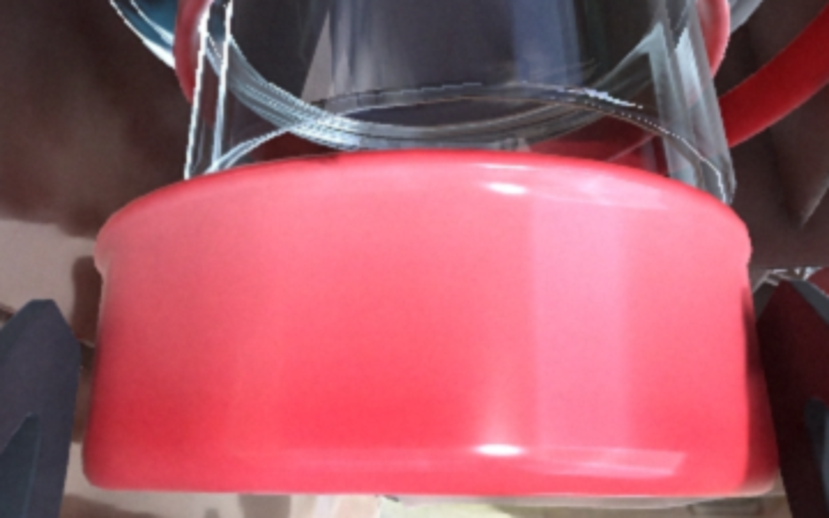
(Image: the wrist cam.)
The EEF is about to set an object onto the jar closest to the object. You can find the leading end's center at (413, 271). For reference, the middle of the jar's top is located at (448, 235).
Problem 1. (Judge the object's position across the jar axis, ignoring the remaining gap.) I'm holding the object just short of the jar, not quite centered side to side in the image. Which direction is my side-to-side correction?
Rightward.
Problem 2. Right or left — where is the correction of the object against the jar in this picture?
Right
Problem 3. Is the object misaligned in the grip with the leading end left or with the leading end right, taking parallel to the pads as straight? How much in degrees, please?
1° right
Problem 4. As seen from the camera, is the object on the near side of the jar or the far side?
near
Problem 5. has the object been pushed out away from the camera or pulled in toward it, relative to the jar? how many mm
pulled in toward the camera, 2.2 mm
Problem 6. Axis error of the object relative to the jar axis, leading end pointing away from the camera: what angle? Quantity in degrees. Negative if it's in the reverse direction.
-4
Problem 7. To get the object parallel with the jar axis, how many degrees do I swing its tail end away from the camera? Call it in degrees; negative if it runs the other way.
-4
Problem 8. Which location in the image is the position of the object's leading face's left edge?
(120, 276)
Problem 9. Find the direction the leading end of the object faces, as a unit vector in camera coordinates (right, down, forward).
[0.01, -0.93, 0.36]
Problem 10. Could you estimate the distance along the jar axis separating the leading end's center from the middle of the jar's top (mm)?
7.8
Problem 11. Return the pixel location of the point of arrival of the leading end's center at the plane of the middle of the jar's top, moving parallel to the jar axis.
(412, 231)
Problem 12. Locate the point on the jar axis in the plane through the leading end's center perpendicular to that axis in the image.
(450, 274)
